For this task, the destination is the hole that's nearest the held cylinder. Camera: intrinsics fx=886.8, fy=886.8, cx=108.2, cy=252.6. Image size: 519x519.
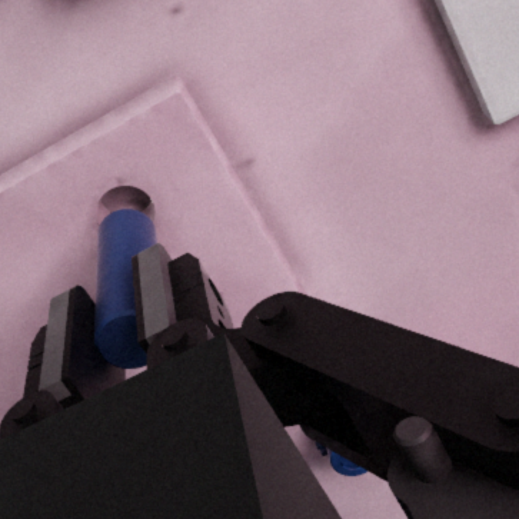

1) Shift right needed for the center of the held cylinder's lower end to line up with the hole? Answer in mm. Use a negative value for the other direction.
-0.4
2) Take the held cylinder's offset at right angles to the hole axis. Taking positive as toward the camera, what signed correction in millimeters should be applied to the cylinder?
-1.8 mm
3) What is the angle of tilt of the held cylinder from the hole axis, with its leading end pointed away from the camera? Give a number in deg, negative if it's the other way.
-1
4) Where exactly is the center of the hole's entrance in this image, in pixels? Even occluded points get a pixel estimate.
(125,212)
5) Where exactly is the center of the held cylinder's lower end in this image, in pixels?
(126,233)
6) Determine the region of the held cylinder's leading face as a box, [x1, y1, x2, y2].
[97, 207, 156, 259]
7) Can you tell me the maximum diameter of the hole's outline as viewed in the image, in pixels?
58 px
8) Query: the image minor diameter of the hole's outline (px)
52 px
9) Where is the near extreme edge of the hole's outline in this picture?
(126,186)
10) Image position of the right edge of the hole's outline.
(154,213)
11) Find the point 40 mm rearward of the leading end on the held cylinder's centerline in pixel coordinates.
(129,319)
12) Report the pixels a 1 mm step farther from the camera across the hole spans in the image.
3.2
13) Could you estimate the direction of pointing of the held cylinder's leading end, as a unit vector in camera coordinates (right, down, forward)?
[0.00, -0.49, 0.87]
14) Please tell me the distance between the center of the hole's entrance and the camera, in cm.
24.7 cm
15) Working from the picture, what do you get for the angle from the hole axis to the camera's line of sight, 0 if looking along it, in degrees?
26°
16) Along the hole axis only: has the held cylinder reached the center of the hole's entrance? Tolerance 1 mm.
no
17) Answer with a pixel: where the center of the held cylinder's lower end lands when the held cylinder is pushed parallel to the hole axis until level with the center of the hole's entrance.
(127,206)
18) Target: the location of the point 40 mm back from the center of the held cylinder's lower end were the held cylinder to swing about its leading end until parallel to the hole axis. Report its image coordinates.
(125,317)
